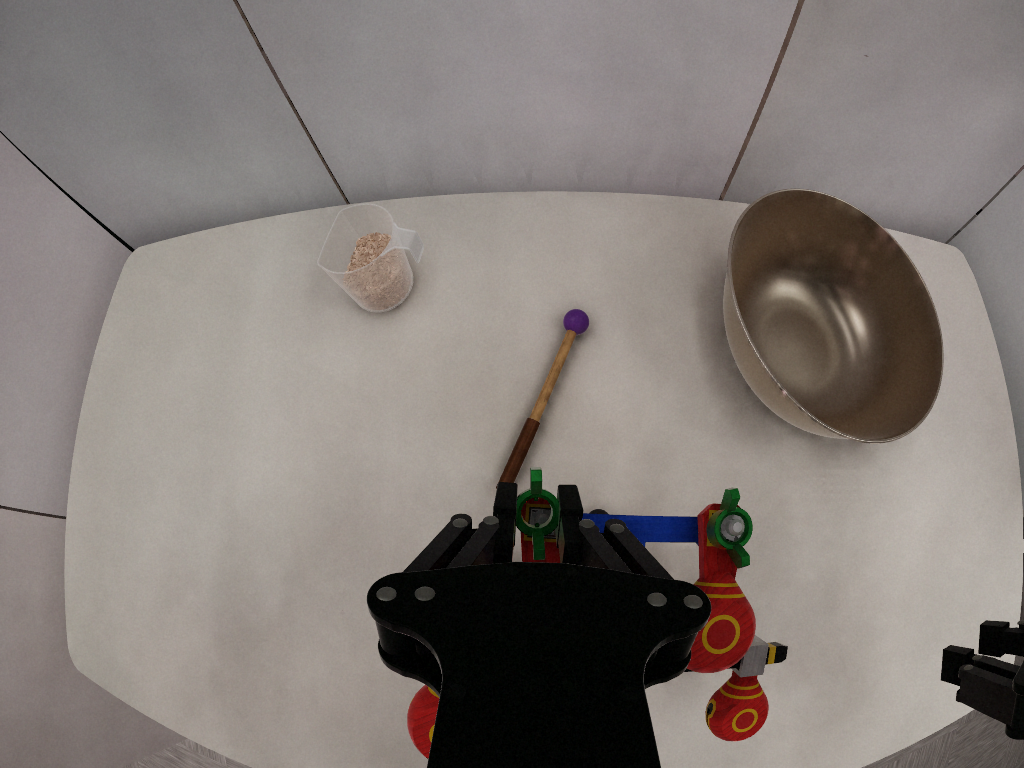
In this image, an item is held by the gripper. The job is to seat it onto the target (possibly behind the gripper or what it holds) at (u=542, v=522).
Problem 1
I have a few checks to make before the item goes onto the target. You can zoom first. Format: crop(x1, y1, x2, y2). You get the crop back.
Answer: crop(480, 460, 580, 560)
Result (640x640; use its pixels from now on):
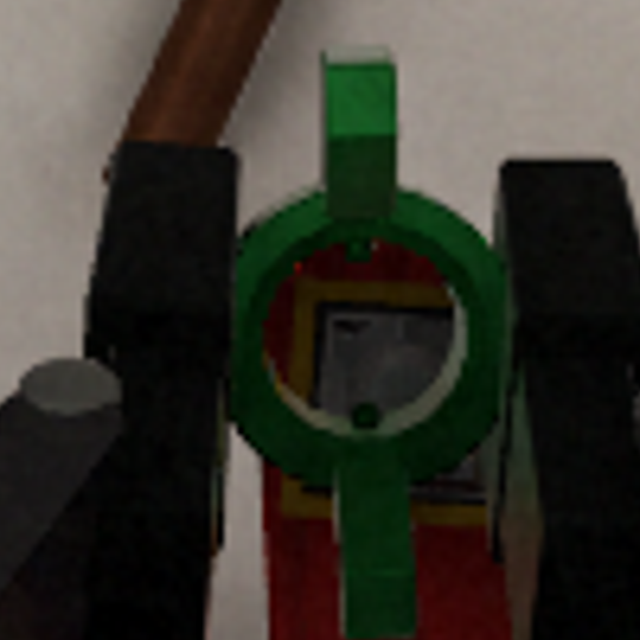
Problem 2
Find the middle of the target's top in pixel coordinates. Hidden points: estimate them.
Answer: (402, 399)
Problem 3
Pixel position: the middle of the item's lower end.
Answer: (358, 322)
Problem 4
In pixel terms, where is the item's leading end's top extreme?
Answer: (357, 175)
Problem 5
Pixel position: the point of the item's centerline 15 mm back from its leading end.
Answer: (368, 349)
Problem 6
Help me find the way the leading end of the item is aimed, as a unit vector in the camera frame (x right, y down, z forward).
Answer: [0.01, 0.18, 0.98]
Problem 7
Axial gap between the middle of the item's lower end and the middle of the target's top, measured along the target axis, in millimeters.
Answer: Hard to tell when looking along the axis: roughly 0 to 11 mm. A side view would help.
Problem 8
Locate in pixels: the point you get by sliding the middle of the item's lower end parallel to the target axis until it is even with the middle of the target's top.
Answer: (358, 322)
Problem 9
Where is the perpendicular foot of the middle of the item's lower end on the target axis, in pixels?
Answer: (402, 399)
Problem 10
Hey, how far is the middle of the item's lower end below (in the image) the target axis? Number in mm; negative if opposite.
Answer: -4.8
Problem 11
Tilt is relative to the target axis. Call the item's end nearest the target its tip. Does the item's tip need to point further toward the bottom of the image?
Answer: Yes
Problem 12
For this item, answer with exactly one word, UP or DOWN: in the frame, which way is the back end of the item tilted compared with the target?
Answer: DOWN
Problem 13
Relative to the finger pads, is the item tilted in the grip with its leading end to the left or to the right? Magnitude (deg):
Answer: 0.0°
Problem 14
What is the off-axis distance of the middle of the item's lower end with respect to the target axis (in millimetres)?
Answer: 5.4 mm
